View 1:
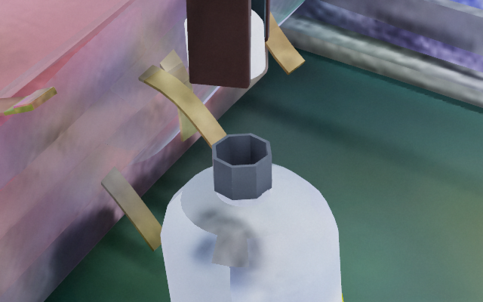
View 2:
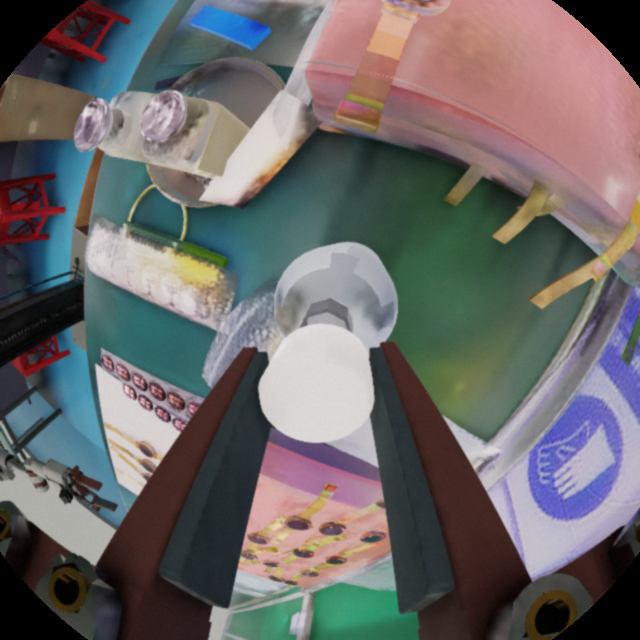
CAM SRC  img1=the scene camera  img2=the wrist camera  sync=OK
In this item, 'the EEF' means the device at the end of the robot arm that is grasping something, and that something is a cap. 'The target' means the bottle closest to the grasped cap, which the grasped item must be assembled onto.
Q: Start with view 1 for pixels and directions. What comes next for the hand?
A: Tilt the cap's rear end 3° nearer to the camera, pivoting on its leading end. Shift the cap 4.6 mm to the right and 3.4 mm nearer to the camera. Then push it straight on.
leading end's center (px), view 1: [226, 64]
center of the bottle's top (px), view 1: [241, 149]
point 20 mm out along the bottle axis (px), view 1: [240, 104]
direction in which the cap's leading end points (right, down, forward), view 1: [-0.01, 0.85, 0.52]
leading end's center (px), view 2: [321, 367]
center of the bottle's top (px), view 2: [325, 335]
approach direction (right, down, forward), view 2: [0.11, -0.35, 0.93]
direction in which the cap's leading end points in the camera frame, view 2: [0.04, -0.37, 0.93]
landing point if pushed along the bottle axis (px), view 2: [330, 323]
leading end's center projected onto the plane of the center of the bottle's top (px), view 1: [229, 145]
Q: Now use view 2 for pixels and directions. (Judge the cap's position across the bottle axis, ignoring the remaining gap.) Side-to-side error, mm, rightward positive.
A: 1.1 mm
